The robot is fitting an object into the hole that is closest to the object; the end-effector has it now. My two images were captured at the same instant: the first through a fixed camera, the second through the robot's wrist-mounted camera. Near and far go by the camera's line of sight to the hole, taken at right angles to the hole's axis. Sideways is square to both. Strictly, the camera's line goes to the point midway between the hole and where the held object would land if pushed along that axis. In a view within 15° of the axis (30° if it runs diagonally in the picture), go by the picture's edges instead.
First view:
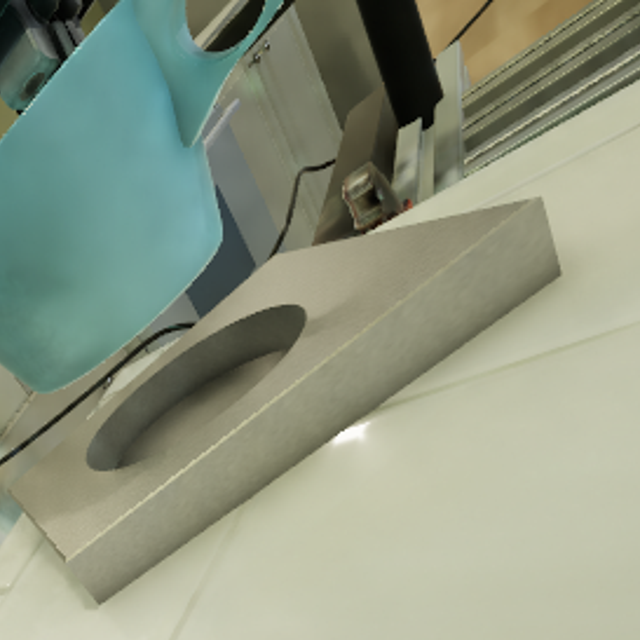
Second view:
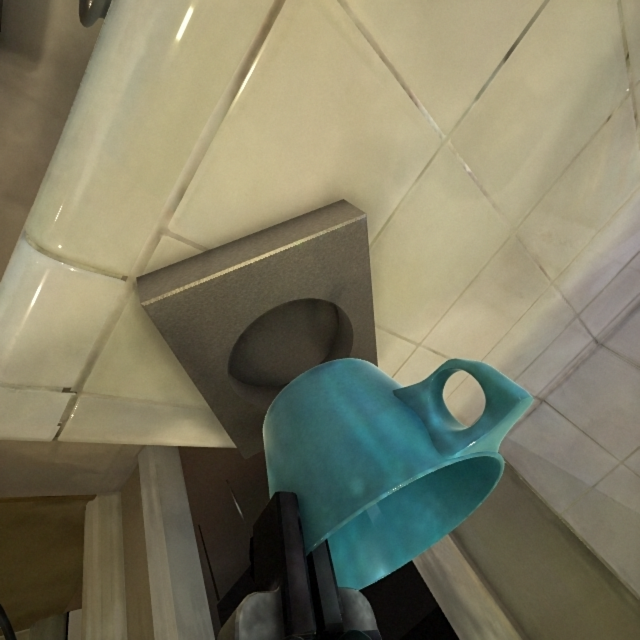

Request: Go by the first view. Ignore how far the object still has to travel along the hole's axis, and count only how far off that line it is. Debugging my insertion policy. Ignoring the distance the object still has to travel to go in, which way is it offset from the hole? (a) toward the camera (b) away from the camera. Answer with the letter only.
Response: a
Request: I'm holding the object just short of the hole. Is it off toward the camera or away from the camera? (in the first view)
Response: It's off toward the camera.
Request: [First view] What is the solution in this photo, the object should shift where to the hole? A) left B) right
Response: B
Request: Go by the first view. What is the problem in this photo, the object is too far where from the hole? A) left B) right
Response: A
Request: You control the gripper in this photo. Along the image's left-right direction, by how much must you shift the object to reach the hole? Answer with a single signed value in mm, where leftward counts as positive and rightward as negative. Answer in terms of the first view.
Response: -4.5 mm
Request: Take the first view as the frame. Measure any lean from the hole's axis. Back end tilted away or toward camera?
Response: away
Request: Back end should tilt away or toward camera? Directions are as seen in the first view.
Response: toward
